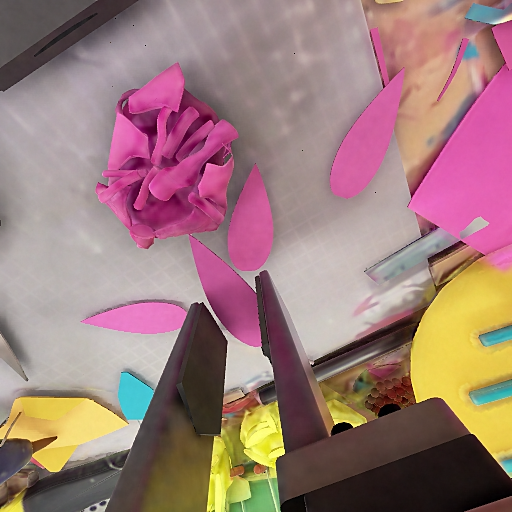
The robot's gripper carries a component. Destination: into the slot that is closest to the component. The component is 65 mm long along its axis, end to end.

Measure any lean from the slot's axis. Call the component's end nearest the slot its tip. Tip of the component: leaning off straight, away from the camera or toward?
Toward
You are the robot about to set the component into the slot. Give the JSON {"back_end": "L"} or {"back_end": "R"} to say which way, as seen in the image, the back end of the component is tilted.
{"back_end": "R"}
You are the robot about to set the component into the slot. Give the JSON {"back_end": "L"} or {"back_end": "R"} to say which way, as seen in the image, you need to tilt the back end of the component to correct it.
{"back_end": "L"}
